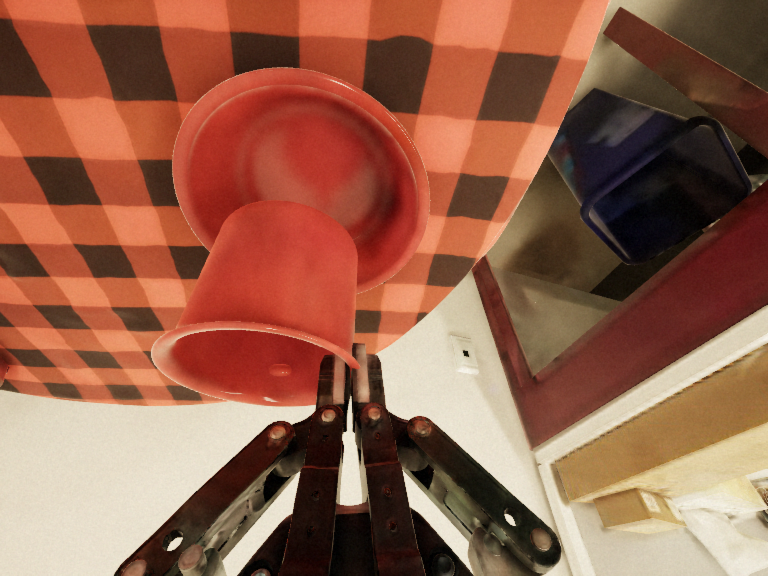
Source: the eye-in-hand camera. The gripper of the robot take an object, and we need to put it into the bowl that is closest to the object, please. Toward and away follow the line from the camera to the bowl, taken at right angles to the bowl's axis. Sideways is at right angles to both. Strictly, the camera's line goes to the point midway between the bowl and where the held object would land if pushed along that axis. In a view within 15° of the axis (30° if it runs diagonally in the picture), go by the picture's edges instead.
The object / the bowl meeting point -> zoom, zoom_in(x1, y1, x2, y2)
zoom_in(90, 0, 560, 470)
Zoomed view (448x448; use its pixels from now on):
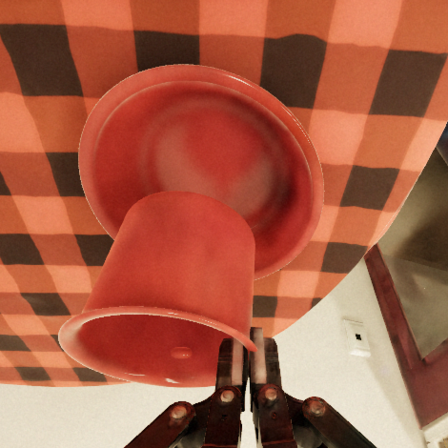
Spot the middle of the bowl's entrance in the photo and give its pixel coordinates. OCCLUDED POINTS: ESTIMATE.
(206, 203)
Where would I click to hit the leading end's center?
(192, 238)
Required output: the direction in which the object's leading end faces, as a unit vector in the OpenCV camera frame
[0.00, -0.80, 0.60]
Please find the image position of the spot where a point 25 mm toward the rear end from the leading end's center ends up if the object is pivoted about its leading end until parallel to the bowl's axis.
(185, 264)
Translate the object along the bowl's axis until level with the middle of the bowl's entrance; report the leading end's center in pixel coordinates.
(200, 212)
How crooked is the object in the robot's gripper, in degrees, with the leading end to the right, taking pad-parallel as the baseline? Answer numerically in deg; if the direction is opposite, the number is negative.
3
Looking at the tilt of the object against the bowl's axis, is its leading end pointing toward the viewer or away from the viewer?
toward
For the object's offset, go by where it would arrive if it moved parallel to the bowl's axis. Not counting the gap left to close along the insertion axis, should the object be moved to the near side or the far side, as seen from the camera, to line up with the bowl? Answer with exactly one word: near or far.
near
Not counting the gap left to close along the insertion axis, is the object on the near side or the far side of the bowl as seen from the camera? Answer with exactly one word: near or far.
far
